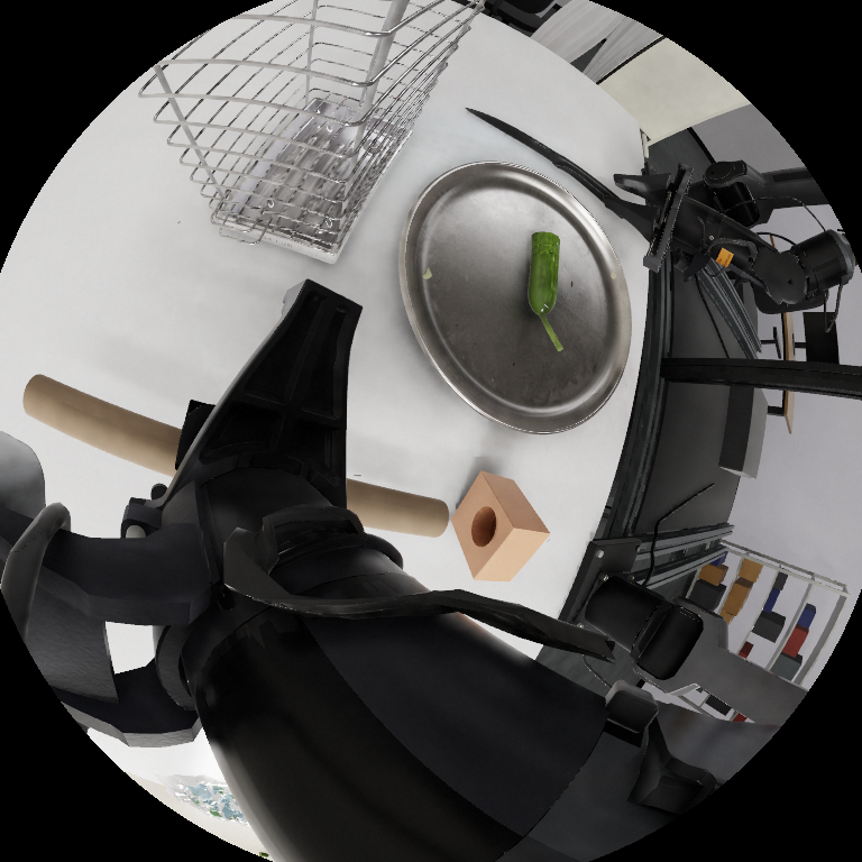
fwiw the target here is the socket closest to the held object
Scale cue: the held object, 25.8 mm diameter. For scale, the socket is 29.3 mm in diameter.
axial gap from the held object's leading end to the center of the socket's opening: 33.3 mm
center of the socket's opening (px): [483, 526]
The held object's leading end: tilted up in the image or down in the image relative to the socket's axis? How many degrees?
1 degree up
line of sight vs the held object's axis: 57 degrees
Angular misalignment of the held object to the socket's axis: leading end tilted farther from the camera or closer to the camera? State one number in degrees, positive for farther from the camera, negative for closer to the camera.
6
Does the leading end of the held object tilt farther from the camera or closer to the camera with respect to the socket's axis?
farther
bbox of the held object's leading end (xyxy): [429, 500, 450, 537]
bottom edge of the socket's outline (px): [479, 546]
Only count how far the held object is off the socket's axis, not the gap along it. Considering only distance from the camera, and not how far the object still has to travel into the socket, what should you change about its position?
Move it closer to the camera
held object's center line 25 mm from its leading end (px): [406, 513]
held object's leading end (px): [439, 519]
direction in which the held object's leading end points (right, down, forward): [0.84, 0.28, 0.47]
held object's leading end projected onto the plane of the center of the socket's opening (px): [480, 526]
